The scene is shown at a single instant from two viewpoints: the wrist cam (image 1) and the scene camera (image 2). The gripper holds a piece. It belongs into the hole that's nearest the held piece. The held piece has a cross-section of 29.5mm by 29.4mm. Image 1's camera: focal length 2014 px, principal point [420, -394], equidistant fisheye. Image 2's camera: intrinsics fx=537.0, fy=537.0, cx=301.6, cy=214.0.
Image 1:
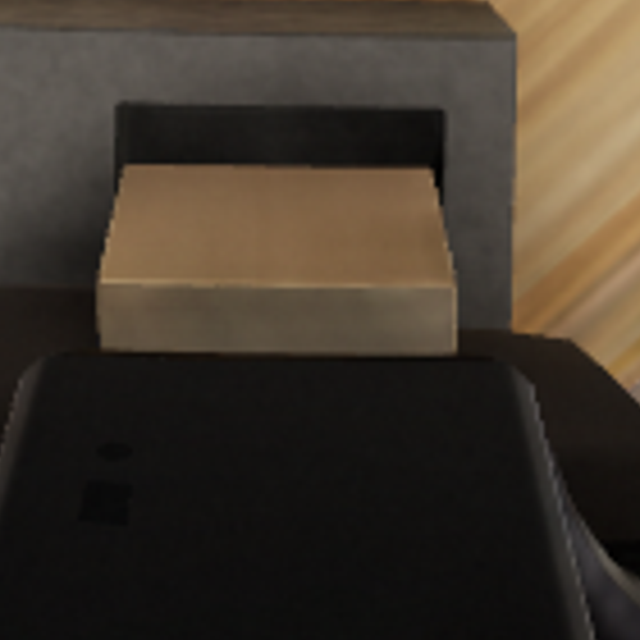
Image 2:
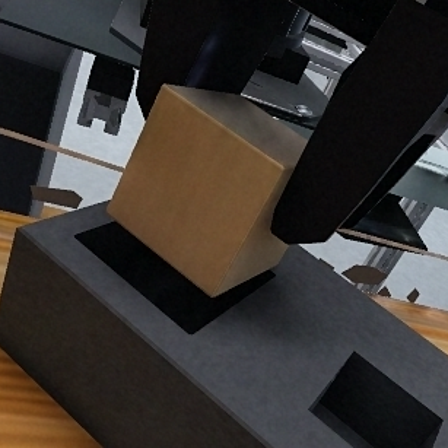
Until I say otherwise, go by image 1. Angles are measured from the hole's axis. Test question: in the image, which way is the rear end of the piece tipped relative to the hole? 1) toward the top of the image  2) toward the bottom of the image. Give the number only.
2
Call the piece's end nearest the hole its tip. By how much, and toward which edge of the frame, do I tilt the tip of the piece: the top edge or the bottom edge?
8° toward the bottom edge
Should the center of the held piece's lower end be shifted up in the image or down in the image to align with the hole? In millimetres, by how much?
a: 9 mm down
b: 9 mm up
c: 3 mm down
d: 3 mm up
d
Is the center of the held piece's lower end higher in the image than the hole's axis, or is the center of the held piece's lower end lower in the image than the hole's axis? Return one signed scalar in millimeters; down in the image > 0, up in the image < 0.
3
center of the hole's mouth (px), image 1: [278, 266]
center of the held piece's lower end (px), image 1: [276, 305]
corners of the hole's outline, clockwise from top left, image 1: [114, 101], [446, 107], [440, 421], [115, 416]
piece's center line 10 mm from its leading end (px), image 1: [276, 347]
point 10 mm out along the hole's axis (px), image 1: [278, 291]
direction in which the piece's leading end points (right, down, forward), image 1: [-0.07, -0.06, 1.00]
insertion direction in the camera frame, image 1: [-0.06, 0.09, 0.99]
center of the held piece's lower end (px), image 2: [197, 241]
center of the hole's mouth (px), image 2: [183, 257]
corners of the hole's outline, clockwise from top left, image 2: [72, 235], [177, 199], [276, 275], [190, 336]
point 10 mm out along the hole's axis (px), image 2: [198, 221]
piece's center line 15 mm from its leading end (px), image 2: [227, 185]
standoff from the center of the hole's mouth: 3 mm
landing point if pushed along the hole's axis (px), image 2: [192, 253]
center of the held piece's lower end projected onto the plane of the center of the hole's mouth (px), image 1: [277, 296]
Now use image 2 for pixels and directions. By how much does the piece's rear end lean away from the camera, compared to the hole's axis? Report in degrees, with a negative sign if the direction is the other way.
8
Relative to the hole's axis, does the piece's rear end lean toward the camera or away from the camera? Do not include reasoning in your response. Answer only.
away
